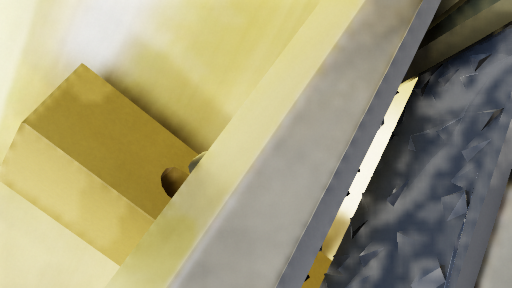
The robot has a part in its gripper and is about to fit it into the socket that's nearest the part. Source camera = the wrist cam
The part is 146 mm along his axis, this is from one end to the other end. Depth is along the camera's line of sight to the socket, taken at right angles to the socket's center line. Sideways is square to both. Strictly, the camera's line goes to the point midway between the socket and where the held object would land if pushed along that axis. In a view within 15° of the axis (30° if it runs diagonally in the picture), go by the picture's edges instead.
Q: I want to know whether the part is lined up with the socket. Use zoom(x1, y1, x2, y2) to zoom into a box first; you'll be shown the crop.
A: zoom(140, 140, 260, 260)
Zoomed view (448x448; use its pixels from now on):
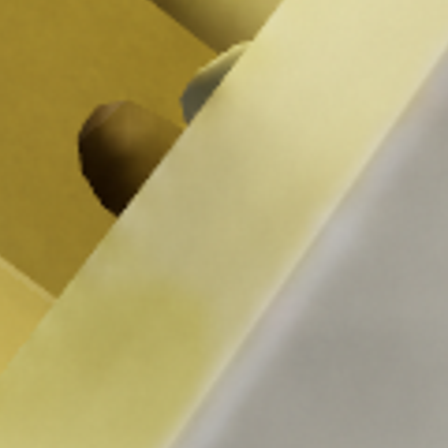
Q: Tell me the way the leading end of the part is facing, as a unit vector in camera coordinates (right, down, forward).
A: [-0.52, 0.39, 0.76]
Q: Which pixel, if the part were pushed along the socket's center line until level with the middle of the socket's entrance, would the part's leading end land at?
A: (158, 227)
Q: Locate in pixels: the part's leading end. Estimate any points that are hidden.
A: (258, 153)
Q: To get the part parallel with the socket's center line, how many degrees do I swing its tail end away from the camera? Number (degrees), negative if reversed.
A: 1
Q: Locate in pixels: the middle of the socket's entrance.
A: (167, 185)
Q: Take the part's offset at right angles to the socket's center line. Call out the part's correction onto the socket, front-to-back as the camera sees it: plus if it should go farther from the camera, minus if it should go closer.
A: +3 mm
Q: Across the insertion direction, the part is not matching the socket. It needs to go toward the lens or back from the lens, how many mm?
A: Back from the lens, 3 mm.
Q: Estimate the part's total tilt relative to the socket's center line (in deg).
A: 1 deg
